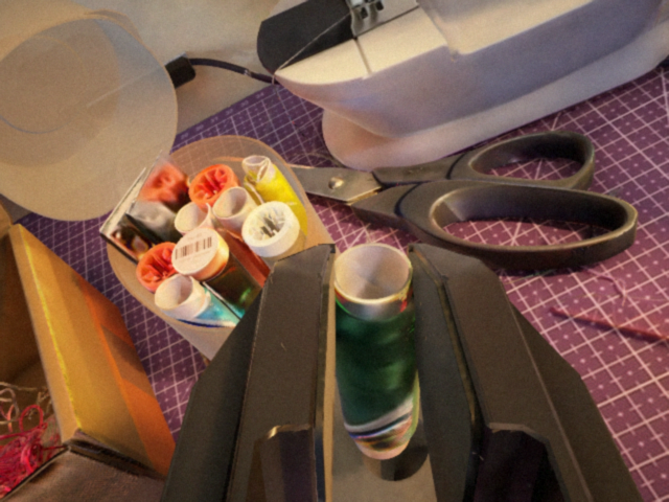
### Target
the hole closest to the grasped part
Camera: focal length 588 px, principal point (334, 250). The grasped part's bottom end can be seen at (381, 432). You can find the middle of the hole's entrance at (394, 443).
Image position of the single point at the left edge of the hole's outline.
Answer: (360, 447)

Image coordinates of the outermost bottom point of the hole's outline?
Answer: (396, 481)

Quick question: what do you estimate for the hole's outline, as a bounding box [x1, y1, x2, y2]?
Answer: [360, 408, 429, 481]

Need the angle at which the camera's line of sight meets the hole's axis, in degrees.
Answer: 22.1 degrees

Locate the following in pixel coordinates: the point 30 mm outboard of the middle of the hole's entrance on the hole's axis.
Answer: (357, 402)

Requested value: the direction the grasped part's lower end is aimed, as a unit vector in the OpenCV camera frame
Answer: [0.09, 0.69, 0.72]

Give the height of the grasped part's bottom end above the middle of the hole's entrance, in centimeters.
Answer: 1.59 cm

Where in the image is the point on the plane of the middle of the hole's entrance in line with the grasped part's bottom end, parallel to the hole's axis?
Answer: (399, 451)

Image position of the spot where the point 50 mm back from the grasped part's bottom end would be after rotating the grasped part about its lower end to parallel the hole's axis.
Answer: (297, 338)

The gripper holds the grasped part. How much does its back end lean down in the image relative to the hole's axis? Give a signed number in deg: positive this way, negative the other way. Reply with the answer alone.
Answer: -8.3

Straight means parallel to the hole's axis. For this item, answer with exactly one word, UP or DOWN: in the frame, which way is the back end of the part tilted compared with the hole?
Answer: UP

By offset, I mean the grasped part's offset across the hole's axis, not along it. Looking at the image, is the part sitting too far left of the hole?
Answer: No

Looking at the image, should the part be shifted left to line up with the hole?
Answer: Yes

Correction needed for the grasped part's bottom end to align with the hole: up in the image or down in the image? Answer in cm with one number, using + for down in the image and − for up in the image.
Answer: -0.21

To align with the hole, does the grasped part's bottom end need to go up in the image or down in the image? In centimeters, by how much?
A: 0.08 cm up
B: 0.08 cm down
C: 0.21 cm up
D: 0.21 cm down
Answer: C
